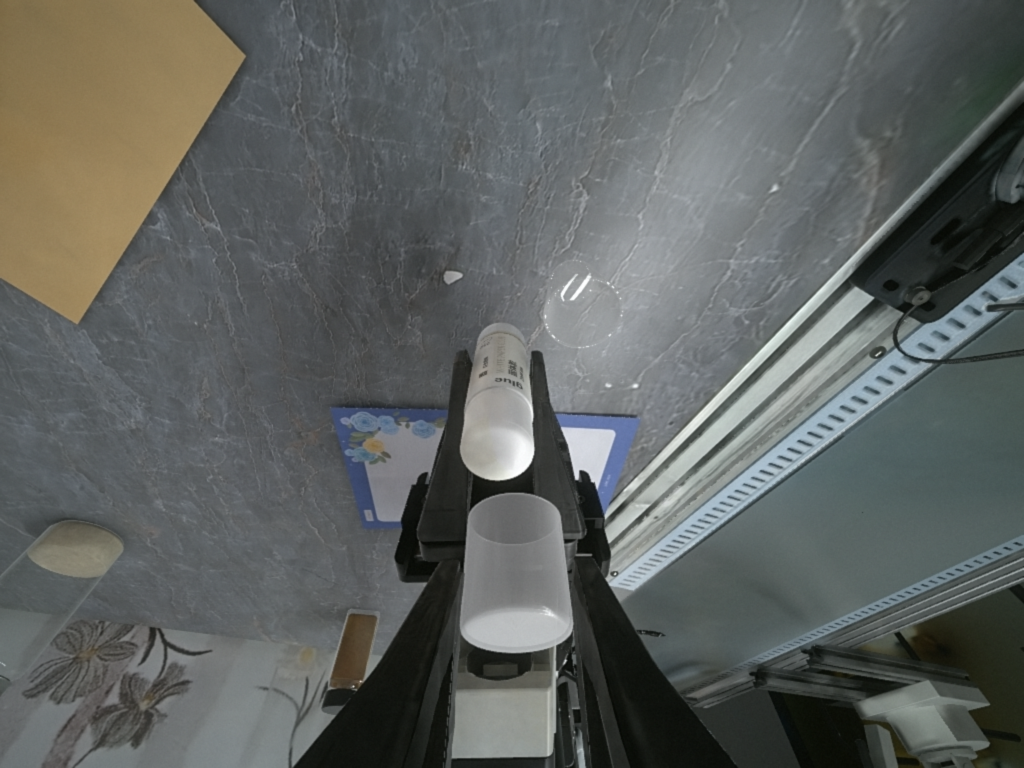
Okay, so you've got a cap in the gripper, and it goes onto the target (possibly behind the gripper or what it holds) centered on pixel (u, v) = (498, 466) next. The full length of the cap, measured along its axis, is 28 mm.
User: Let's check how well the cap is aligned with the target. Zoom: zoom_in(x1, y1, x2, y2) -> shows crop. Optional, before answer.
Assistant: zoom_in(360, 390, 620, 650)
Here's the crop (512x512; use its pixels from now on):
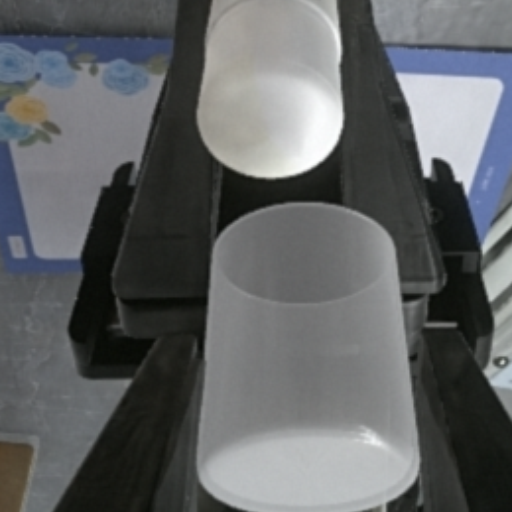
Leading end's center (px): (303, 257)
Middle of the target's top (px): (273, 149)
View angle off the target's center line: 50 degrees
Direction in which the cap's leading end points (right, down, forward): [-0.01, -0.62, 0.78]
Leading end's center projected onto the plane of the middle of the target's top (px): (301, 156)
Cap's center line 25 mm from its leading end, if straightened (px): (308, 451)
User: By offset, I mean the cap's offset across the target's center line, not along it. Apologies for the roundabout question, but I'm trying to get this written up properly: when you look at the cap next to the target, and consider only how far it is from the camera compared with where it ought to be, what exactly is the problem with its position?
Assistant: It's too far from the camera
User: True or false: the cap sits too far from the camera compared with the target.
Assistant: True
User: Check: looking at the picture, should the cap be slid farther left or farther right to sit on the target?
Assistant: Farther left
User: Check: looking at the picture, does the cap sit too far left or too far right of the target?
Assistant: Too far right
